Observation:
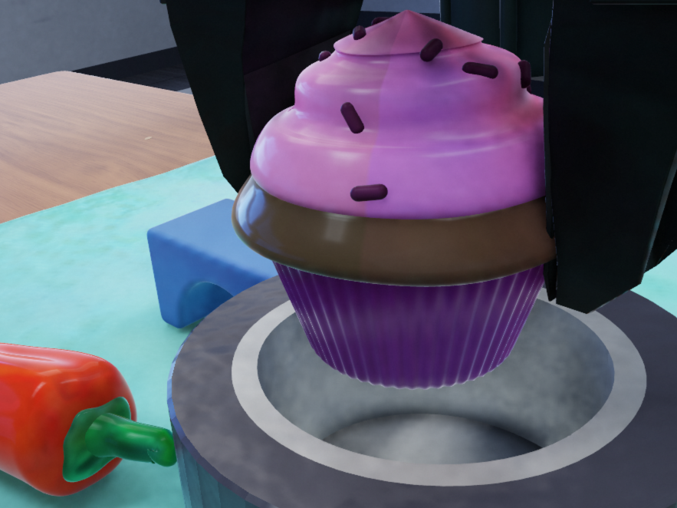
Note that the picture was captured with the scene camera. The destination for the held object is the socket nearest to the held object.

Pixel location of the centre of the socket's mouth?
[426, 353]
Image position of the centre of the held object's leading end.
[408, 340]
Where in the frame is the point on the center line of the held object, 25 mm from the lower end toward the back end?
[407, 190]
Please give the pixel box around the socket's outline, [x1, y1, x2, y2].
[257, 279, 614, 464]
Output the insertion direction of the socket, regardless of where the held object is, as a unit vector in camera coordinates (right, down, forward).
[0.12, 0.92, 0.37]
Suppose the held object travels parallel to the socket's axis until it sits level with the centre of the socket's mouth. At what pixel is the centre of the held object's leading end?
[409, 356]
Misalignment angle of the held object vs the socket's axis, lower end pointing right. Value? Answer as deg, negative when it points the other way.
-1
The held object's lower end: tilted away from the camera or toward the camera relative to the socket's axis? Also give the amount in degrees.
Toward, 1°
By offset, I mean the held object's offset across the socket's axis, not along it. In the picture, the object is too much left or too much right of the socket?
Too much left
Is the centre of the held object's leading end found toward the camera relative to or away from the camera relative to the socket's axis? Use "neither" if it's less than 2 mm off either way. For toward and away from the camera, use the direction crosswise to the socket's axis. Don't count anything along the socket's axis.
neither
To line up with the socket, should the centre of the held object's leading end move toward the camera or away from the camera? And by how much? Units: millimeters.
Away, 0.8 mm
